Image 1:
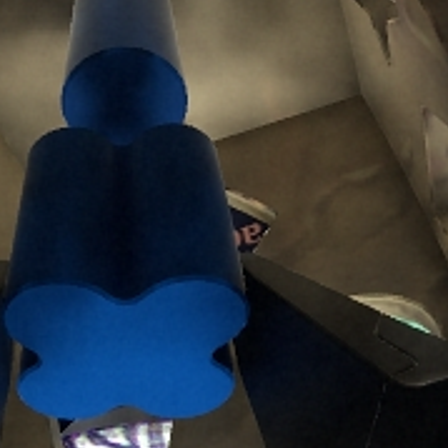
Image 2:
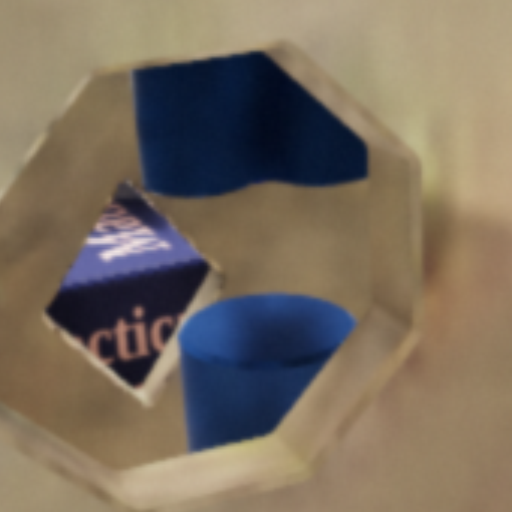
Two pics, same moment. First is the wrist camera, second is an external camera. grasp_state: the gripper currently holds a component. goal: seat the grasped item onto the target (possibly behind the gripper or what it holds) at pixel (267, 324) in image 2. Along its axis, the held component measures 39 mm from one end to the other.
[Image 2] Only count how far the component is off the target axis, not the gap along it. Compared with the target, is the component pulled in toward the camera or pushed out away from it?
Pushed out
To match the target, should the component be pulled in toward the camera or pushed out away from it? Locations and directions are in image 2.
Pulled in
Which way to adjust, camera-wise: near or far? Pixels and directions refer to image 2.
Near.
